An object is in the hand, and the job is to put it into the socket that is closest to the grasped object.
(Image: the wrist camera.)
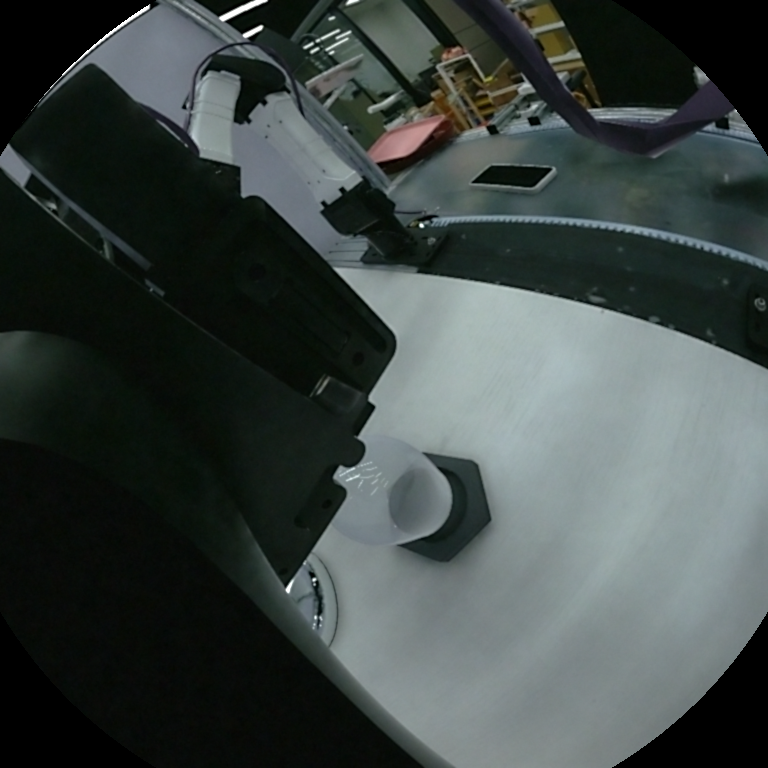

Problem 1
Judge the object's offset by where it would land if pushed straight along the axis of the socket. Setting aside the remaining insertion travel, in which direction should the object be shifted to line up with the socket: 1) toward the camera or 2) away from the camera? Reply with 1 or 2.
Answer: 1
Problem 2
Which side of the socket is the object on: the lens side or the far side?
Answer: the far side
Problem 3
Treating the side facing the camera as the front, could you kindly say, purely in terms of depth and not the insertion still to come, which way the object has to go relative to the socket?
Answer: Toward the front
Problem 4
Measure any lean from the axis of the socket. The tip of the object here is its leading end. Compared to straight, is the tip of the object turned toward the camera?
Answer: No
